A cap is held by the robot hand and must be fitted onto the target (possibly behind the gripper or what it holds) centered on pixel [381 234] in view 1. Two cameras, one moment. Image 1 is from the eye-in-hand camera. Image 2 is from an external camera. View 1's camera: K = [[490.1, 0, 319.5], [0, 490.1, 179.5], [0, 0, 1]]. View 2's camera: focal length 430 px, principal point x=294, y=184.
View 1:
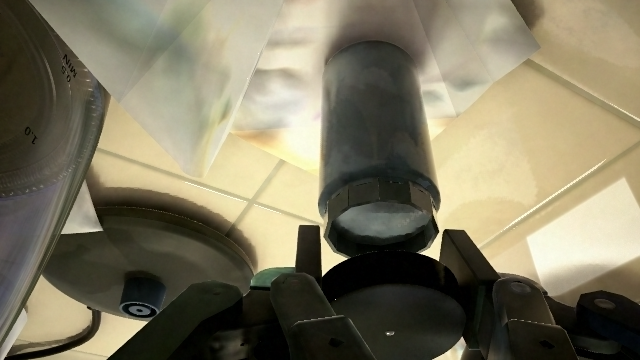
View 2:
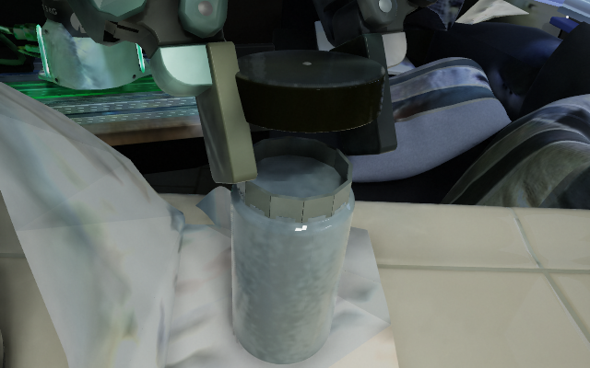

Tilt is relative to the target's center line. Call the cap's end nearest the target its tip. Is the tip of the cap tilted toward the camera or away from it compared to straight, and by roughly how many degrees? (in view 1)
Away from the camera, 8.0°

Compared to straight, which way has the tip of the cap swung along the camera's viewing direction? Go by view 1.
Away from the camera

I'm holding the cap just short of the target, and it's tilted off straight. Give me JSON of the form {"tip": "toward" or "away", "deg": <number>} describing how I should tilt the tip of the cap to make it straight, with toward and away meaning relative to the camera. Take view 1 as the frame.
{"tip": "toward", "deg": 8.0}

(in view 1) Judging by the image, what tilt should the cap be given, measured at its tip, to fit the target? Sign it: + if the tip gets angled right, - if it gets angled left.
2.1°

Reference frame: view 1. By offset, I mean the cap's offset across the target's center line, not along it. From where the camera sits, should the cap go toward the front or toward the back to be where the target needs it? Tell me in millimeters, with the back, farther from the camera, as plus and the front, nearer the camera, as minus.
-1.9 mm
